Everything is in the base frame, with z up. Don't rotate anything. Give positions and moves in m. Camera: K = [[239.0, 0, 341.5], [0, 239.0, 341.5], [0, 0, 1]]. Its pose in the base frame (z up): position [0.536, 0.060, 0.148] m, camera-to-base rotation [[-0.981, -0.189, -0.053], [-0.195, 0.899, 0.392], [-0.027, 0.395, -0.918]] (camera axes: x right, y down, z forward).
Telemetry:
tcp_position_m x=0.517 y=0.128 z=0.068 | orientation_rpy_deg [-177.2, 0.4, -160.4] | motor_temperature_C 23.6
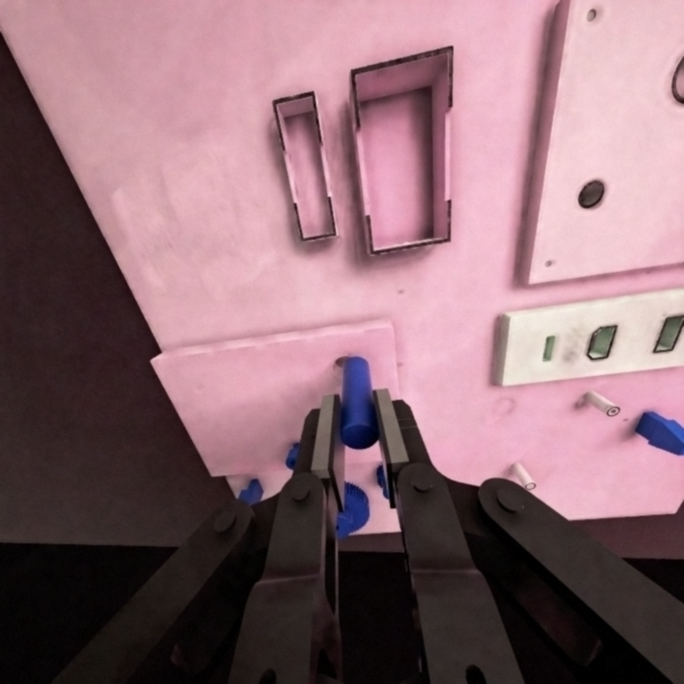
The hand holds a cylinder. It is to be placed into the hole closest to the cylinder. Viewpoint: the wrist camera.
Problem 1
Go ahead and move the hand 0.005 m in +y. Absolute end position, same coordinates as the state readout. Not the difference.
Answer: x=0.517 y=0.133 z=0.068
